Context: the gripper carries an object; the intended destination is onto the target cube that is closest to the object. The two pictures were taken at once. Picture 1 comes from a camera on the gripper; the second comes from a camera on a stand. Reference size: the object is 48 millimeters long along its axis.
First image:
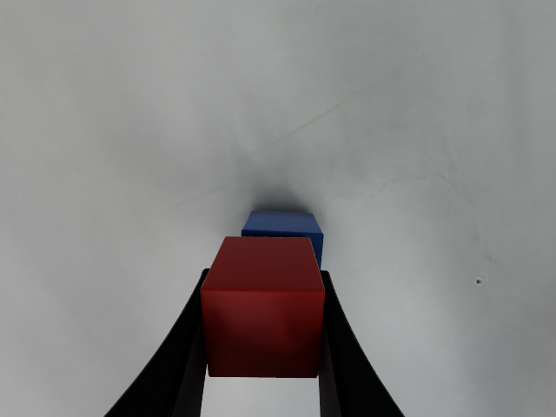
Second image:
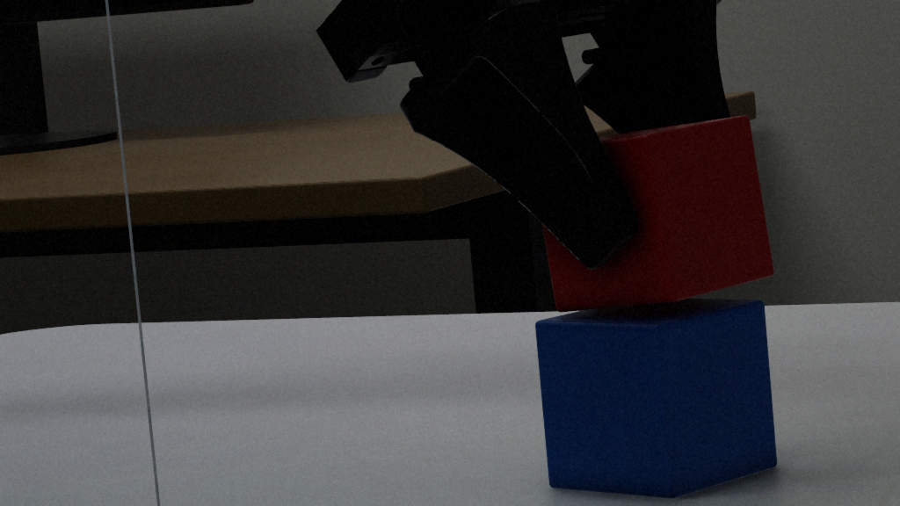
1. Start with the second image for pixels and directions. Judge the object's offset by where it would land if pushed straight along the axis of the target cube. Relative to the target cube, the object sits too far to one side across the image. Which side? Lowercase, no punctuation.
right

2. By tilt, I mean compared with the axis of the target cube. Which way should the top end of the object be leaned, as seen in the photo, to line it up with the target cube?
Right

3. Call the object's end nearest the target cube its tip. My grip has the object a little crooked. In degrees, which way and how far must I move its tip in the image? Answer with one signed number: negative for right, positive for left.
4°

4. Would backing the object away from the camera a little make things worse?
Yes

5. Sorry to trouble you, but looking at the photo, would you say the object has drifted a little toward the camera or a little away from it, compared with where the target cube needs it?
away

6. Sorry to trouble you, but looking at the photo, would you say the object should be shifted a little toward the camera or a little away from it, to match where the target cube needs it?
toward

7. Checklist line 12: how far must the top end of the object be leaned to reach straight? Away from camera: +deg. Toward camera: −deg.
-3°

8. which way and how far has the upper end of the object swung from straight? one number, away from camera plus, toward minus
+3°

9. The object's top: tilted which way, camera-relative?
Away from the camera.
